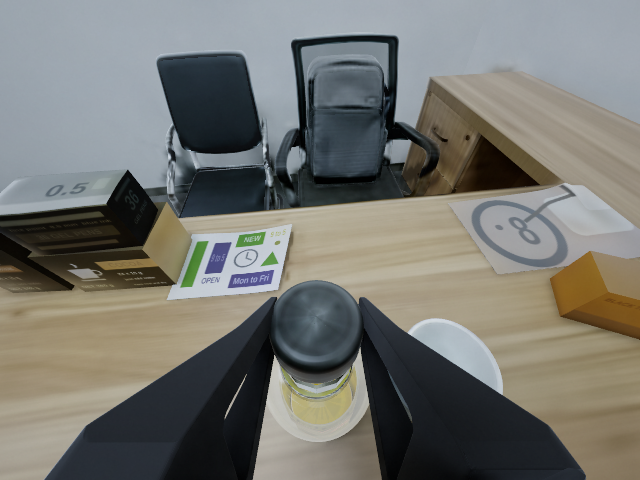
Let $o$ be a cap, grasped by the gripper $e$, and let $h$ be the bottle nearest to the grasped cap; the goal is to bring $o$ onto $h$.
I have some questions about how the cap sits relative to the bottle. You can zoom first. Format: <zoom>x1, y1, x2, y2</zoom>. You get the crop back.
<zoom>230, 250, 390, 410</zoom>
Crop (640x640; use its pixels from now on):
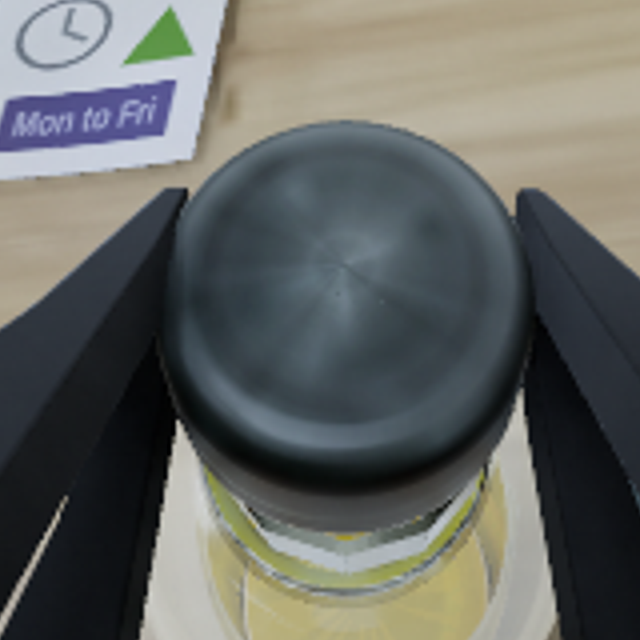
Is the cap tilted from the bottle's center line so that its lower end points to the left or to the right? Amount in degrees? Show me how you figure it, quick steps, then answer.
Lower end at (345, 337)
10 mm back along its center line: (345, 299)
If it were straight, that would be at (343, 308)
The difference has a component of 2.4 px to the right
At about 8.95 px/mm, that's 2.4 / 8.95 = 0.3 mm
Its back end leans asin(0.3 / 10) = 2° that way, so its lower end points to the left
=> 2 degrees left
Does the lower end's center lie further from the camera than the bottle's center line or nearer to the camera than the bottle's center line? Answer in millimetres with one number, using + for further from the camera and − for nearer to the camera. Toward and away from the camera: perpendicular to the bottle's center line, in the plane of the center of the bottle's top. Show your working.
Lower end at (345, 337), bottle at (347, 379)
Gap along the axis ≈ 3.6 mm
Pushed straight on, it lands at (346, 347)
Its miss has a component of 32.6 px further from the camera
Scale that way ≈ 8.59 px/mm
Offset = 32.6 / 8.59 = 3.8 mm
=> 3.8
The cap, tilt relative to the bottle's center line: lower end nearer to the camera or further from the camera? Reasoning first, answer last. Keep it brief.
If it were straight, the cap would be seen about 18° from end-on
It's seen about 23° from end-on
Its back end leans 23 - 18 = 5° further from the camera, so its lower end points nearer to the camera
=> Nearer
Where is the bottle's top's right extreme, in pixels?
(495, 364)
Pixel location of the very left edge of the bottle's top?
(197, 395)
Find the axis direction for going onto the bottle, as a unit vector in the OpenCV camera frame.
[0.02, 0.64, 0.77]
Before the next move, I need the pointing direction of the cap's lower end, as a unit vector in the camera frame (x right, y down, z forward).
[0.00, 0.71, 0.71]
